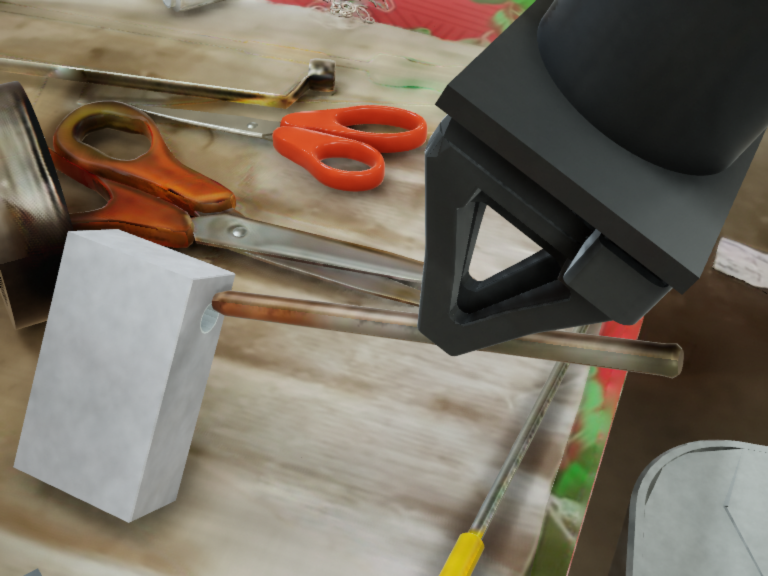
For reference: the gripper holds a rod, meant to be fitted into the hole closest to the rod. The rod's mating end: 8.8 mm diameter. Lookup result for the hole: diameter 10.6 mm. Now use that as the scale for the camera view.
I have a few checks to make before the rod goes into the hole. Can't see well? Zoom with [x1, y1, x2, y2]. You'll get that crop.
[180, 240, 310, 370]
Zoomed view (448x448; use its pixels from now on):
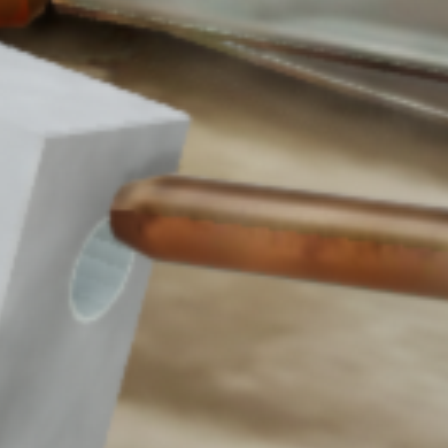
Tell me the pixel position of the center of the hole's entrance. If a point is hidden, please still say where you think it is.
(103,266)
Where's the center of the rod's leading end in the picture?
(128,213)
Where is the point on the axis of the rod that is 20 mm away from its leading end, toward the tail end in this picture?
(298,235)
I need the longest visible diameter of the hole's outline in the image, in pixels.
108
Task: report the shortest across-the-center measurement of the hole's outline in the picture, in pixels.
49
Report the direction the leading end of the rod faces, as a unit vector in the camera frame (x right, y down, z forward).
[-0.89, -0.10, 0.45]
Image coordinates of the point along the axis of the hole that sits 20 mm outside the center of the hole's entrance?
(274,334)
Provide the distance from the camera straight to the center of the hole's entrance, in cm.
37.6 cm
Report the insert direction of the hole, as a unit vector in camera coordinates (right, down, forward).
[-0.89, -0.32, 0.32]
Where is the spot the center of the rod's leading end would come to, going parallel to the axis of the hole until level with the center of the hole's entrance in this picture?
(102,203)
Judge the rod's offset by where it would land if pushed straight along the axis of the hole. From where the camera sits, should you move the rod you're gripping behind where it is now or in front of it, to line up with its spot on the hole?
Behind
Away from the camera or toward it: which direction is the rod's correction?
Away from the camera.
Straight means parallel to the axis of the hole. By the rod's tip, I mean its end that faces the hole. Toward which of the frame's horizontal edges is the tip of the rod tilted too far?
Toward the bottom edge
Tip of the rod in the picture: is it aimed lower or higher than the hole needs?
lower
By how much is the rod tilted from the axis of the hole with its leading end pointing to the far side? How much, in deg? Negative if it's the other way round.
10
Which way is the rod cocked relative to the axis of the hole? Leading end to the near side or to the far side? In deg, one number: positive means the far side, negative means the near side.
10
